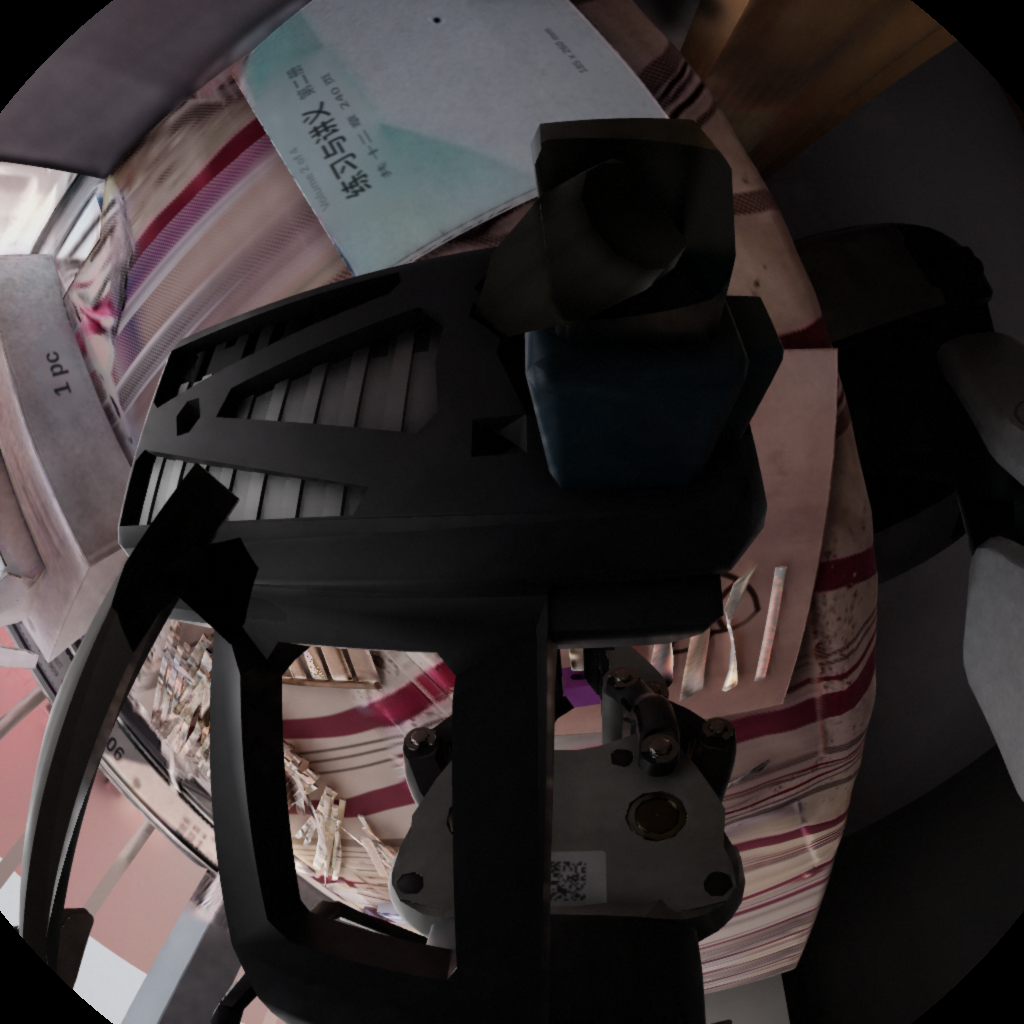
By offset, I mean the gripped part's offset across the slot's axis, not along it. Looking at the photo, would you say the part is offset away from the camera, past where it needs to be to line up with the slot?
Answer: Yes

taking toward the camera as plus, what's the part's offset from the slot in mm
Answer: -2.7 mm
